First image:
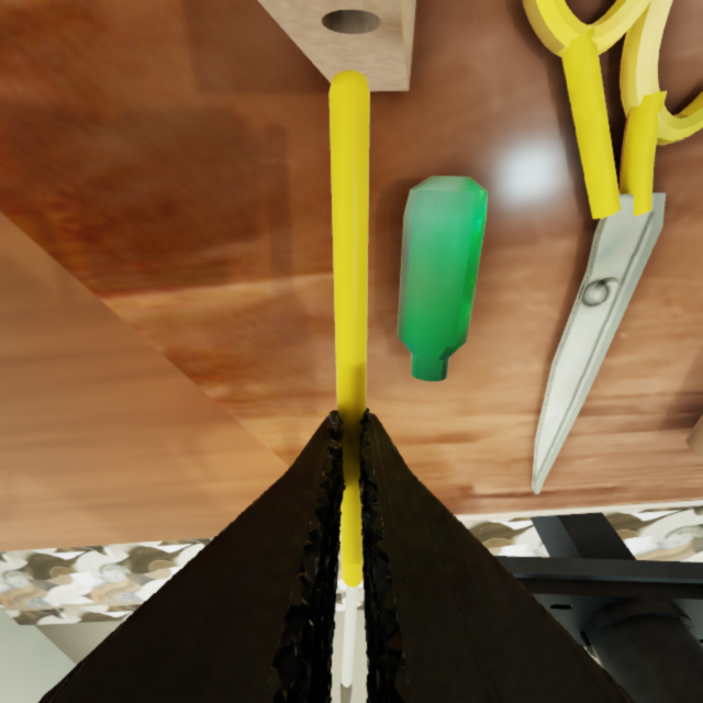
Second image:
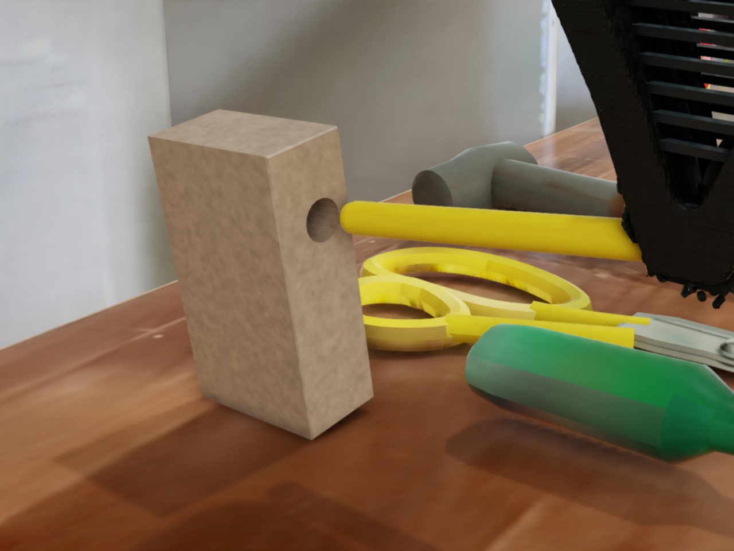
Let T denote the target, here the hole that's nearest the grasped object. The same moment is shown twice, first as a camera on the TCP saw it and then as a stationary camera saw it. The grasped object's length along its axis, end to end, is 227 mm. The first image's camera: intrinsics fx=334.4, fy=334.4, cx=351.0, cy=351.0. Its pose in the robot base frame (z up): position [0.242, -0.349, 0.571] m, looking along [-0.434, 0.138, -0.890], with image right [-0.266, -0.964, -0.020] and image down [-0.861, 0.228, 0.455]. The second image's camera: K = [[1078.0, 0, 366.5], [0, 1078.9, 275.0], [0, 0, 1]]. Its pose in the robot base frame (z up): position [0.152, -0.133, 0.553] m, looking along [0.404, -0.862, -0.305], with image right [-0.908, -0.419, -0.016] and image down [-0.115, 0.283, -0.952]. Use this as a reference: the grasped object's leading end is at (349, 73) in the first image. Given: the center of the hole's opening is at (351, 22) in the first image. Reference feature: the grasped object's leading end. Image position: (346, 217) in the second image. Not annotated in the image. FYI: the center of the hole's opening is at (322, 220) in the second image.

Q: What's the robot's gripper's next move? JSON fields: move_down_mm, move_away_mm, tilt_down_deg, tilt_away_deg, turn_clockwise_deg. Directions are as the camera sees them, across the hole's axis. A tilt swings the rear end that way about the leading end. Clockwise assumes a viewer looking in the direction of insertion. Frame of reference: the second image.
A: {"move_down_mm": 1.9, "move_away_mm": 0.9, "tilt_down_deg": 5, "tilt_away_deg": 1, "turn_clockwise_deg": 0}
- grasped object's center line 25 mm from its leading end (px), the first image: (348, 214)
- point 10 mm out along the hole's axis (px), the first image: (350, 89)
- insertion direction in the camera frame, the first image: [0.02, -0.89, -0.46]
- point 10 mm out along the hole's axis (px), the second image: (353, 227)
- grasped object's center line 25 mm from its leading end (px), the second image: (432, 224)
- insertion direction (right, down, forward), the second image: [-0.75, -0.19, 0.63]
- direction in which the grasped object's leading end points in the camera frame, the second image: [-0.76, -0.10, 0.65]
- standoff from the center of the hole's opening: 8 mm
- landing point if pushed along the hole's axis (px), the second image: (322, 211)
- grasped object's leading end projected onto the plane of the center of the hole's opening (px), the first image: (350, 17)
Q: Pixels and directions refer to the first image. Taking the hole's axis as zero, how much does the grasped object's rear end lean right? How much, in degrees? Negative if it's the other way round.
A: 1
